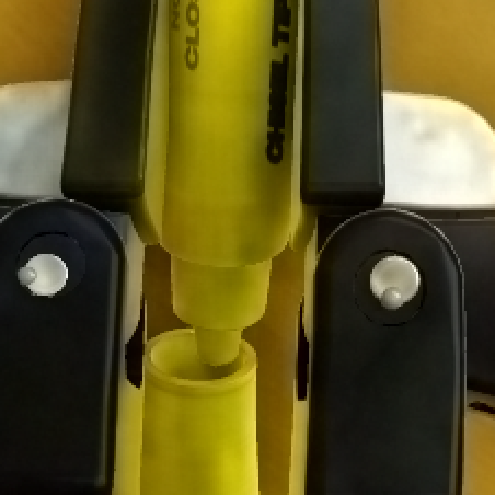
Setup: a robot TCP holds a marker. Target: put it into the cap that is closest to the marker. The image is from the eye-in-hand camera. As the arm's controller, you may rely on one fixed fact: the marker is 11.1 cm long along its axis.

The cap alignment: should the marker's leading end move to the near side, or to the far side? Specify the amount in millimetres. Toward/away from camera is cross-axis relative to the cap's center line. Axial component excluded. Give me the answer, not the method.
5.2 mm to the far side
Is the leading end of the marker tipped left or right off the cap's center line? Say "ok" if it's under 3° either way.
ok
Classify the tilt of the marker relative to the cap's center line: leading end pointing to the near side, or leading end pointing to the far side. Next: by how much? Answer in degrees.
3° to the far side
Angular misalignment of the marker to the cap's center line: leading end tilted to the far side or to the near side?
far side
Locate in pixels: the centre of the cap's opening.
(198, 355)
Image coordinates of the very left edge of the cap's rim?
(150, 353)
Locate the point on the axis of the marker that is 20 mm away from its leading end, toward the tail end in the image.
(222, 230)
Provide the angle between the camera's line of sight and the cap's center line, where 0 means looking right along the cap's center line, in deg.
58
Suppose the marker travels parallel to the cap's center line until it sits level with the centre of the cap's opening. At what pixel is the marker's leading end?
(215, 377)
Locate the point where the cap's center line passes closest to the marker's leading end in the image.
(198, 344)
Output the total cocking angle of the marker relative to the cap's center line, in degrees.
3
